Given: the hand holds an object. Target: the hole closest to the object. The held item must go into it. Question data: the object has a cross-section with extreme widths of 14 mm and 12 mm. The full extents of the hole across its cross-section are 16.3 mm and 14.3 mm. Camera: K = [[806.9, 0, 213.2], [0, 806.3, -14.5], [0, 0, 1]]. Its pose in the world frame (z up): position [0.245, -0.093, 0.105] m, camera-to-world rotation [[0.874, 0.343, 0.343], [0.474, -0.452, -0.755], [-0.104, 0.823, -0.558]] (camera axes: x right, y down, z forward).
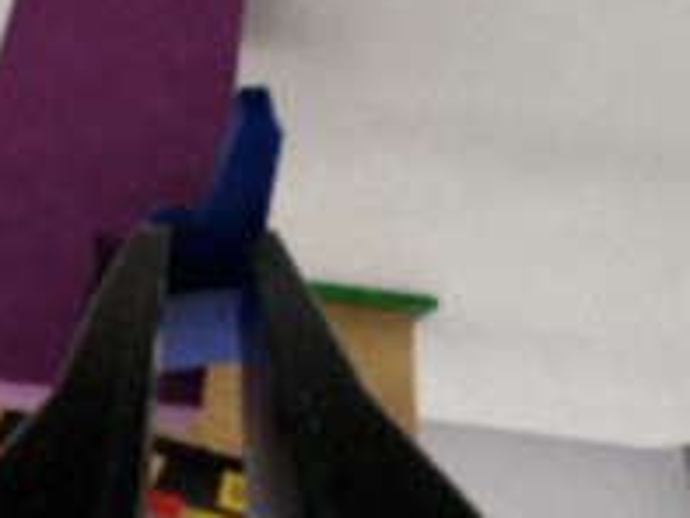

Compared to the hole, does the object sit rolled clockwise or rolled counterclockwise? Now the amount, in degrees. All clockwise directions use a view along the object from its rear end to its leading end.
counterclockwise, 13.0°
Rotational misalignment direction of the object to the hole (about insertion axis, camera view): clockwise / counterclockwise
counterclockwise
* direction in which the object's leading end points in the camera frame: [-0.04, 0.69, 0.73]
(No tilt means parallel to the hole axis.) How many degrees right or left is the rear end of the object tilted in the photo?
4.4° left.
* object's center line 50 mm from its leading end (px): (212, 147)
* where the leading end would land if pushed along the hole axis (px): (192, 338)
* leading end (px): (199, 325)
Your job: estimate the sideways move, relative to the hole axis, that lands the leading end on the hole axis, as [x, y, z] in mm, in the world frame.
[-9.6, -3.8, -7.2]
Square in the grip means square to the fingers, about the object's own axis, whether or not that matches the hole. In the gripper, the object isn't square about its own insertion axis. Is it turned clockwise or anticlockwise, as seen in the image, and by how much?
anticlockwise, 8.9°
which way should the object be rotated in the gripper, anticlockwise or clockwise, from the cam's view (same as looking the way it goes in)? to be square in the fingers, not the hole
clockwise
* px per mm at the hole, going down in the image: 6.2
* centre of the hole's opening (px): (136, 284)
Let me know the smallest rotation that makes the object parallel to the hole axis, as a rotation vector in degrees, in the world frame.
[9, 3, -5]
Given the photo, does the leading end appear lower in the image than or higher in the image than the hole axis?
lower
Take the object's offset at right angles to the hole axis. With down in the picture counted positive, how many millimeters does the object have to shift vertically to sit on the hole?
-8.3 mm
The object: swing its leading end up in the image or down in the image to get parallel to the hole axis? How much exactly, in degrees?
up, 9.9°
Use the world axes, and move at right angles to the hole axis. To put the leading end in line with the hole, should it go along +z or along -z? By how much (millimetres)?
-z, 7.2 mm
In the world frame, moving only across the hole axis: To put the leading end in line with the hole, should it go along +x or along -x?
-x
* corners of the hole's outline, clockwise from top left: (96, 234), (190, 248), (179, 336), (79, 322)
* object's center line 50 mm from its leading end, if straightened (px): (251, 227)
